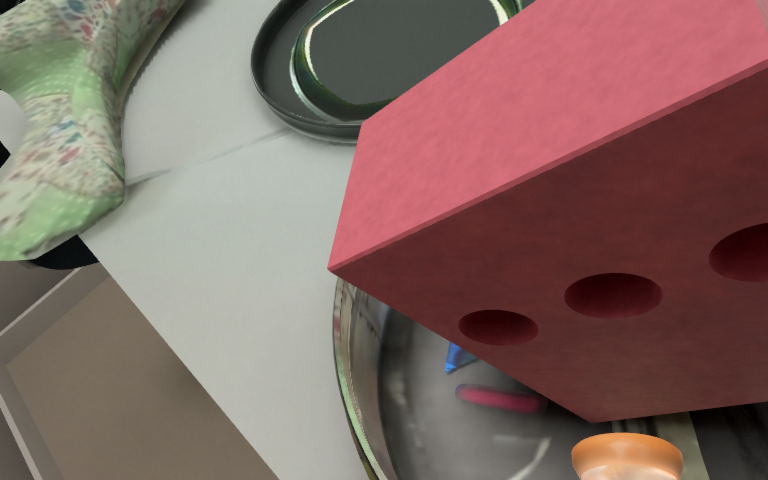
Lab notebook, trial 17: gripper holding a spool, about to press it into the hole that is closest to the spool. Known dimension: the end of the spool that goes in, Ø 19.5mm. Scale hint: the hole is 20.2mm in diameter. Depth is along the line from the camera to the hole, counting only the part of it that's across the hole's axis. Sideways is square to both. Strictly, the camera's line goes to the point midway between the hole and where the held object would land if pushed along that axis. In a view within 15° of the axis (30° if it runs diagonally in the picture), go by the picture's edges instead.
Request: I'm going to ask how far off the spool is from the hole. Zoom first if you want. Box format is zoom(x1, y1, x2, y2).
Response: zoom(418, 130, 768, 480)
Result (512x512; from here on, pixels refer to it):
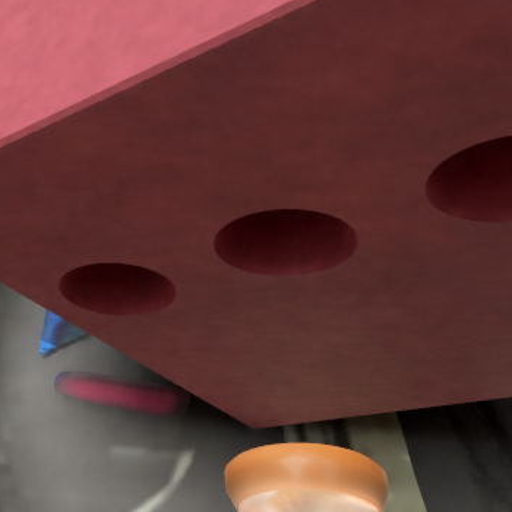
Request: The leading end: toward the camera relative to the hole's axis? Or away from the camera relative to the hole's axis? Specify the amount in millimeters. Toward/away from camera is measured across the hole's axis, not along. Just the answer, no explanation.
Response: away, 1.9 mm
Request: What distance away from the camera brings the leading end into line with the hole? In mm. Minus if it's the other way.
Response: -1.9
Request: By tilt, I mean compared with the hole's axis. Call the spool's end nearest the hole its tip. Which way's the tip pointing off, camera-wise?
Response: Away from the camera.
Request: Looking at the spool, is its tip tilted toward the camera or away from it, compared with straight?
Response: away
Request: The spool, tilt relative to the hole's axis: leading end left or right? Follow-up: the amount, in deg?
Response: left, 2°
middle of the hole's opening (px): (283, 244)
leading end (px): (302, 471)
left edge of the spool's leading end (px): (224, 469)
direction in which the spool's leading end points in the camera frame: [0.15, -0.76, 0.64]
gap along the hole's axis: 32.9 mm
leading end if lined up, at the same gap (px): (302, 467)
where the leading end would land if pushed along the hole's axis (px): (284, 250)
